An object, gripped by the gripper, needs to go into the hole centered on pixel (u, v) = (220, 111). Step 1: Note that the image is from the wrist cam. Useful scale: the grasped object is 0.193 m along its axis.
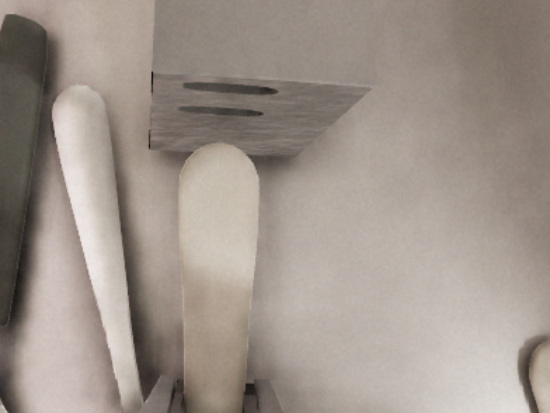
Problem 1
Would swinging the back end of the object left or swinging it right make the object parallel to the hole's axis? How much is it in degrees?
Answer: 0.8 degrees left
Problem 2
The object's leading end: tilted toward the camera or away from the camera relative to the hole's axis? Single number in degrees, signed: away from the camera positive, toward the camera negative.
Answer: -3.4
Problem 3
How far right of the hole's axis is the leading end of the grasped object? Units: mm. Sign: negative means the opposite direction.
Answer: 0
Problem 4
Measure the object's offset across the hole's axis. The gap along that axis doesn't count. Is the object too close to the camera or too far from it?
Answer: Too far
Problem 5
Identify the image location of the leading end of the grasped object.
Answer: [219, 143]
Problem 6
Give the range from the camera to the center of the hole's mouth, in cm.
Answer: 16.7 cm
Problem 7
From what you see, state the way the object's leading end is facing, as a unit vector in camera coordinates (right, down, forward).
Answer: [0.02, -1.00, 0.03]
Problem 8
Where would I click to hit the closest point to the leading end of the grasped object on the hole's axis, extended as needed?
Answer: [219, 136]
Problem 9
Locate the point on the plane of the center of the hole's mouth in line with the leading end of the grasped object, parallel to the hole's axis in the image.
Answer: [220, 118]
